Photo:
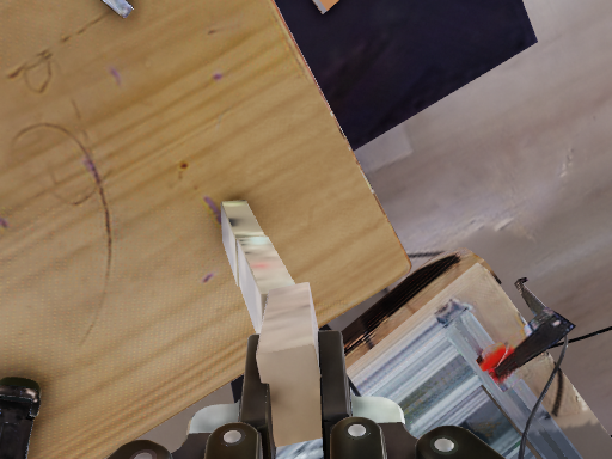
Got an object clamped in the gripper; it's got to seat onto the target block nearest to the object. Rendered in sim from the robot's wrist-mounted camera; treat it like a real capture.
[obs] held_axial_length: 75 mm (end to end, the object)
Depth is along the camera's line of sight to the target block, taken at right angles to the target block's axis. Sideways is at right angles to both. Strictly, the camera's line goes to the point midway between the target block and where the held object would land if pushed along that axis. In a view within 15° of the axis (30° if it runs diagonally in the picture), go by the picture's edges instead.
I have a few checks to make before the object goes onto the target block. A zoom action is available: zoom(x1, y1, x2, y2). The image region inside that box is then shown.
zoom(190, 159, 490, 459)
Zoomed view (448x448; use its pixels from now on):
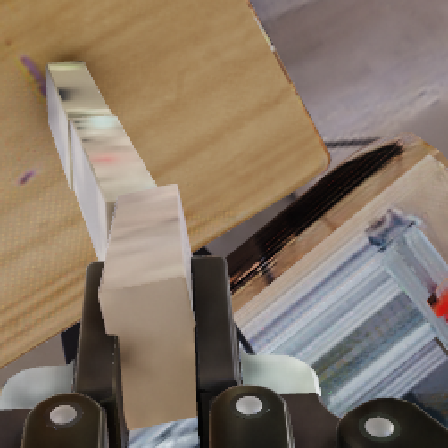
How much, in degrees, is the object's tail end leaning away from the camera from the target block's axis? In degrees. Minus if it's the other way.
-13.3
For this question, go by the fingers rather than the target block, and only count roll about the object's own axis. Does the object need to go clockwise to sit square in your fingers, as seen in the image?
Yes
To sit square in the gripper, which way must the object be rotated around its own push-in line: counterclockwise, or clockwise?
It must be rotated clockwise, by 8.5 degrees.
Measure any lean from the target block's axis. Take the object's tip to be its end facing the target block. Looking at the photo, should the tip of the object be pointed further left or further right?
It should be pointed further left.
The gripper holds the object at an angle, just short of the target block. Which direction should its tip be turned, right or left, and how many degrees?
Left, 6.4 degrees
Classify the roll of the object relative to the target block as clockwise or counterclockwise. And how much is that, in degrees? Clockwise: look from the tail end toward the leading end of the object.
counterclockwise, 8.9°
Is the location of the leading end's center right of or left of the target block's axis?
right
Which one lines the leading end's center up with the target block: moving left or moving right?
left
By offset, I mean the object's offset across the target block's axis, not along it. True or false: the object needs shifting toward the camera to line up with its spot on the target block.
False
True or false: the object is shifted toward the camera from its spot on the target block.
True
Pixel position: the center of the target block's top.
x=135, y=244
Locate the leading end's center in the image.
x=157, y=237
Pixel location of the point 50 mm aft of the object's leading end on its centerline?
x=157, y=303
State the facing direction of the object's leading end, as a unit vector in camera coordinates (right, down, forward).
[-0.02, -0.12, 0.99]
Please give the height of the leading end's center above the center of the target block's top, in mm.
10.3 mm
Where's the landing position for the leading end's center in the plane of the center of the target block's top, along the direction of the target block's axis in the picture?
x=149, y=221
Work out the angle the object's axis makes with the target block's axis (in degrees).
14.7°
